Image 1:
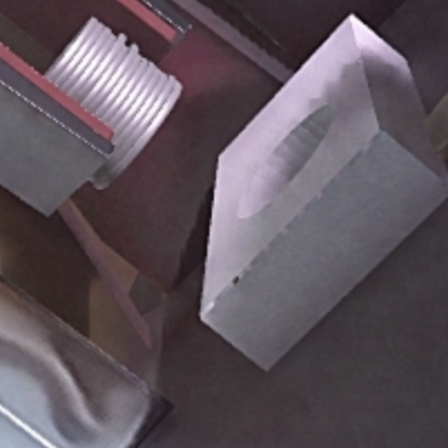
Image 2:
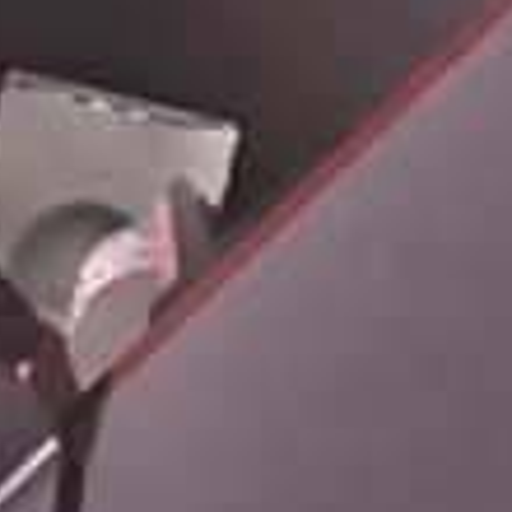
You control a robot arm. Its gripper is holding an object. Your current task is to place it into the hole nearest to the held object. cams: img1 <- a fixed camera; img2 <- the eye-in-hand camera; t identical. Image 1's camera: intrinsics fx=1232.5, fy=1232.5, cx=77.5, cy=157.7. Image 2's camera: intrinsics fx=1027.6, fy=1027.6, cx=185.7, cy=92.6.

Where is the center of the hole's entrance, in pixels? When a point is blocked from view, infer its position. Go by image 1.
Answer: (285, 160)
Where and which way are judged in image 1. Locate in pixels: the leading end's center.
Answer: (140, 137)
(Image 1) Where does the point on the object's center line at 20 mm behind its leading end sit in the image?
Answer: (56, 71)
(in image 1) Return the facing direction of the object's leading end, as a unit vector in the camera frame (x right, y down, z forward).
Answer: [0.79, 0.61, 0.09]
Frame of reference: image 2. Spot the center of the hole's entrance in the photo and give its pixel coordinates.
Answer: (80, 270)
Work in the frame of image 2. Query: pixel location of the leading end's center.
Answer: (151, 298)
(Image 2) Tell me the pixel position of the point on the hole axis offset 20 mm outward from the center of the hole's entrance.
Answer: (71, 306)
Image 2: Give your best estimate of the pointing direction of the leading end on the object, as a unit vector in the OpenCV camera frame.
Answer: [-0.04, -0.14, 0.99]
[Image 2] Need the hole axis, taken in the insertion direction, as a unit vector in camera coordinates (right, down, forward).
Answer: [-0.02, -0.14, 0.99]
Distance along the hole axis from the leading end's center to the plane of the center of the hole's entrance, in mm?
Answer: 24.7 mm
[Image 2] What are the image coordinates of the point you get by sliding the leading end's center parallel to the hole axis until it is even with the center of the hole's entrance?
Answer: (152, 254)
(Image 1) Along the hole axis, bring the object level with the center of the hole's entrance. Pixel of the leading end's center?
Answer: (241, 218)
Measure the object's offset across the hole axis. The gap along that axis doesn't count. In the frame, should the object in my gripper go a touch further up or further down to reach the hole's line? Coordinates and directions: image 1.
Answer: up
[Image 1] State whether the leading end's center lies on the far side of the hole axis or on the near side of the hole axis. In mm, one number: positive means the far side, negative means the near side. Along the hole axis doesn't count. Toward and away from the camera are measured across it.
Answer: -2.5
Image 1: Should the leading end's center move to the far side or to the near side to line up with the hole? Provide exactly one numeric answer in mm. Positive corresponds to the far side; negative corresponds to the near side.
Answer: 2.5
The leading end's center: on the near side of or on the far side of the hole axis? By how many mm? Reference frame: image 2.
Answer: Near side, 5.0 mm
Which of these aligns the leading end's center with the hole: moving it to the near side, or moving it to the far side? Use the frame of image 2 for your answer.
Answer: Far side
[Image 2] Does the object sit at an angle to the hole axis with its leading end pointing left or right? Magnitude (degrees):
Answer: Left, 1°
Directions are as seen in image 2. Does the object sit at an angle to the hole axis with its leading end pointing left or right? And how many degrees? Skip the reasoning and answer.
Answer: Left, 1°
